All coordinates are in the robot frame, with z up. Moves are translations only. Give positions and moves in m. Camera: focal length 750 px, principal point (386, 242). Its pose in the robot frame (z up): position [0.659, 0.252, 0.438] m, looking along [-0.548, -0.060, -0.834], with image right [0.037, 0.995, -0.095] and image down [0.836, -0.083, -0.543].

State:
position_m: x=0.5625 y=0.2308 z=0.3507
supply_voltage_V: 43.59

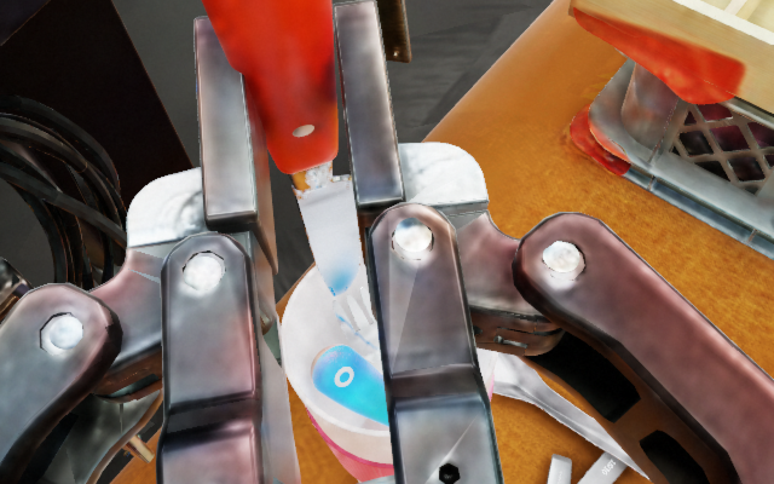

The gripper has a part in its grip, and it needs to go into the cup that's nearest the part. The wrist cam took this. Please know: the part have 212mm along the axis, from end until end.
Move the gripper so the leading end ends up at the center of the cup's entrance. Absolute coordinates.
x=0.5604 y=0.2460 z=0.3159
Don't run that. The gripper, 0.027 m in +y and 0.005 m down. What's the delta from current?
x=0.0000 y=0.0270 z=-0.0050
